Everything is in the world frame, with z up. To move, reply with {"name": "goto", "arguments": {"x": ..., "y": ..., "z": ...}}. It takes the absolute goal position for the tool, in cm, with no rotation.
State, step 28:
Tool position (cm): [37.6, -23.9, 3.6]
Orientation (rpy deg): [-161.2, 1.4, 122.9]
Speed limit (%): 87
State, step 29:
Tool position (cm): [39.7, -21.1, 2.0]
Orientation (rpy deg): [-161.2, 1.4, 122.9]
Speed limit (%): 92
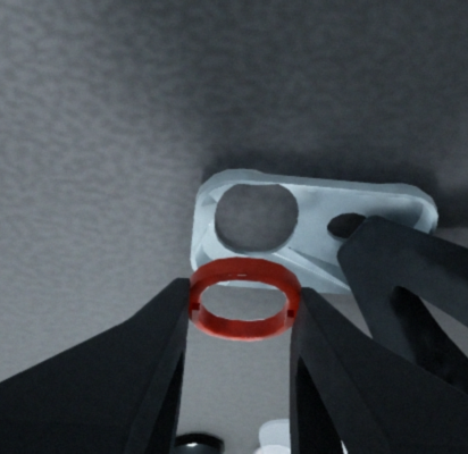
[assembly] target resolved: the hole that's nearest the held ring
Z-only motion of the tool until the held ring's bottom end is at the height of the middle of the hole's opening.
{"name": "goto", "arguments": {"x": 39.7, "y": -21.1, "z": -0.3}}
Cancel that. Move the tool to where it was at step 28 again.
{"name": "goto", "arguments": {"x": 37.6, "y": -23.9, "z": 3.6}}
